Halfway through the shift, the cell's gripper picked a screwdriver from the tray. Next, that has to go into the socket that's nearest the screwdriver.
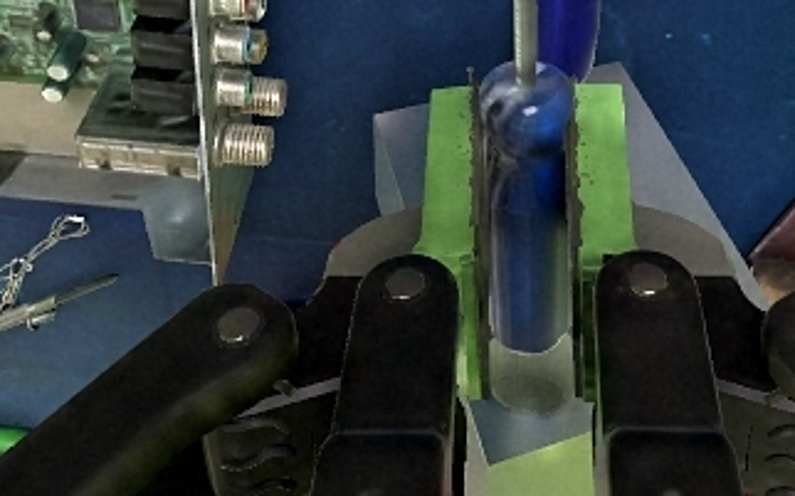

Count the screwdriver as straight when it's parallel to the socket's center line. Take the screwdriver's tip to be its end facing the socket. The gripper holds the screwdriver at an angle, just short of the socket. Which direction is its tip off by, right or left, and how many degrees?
Right, 5 degrees
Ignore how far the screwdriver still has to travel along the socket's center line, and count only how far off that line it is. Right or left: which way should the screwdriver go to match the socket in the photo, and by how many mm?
Right, 1.5 mm
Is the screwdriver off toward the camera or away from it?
toward
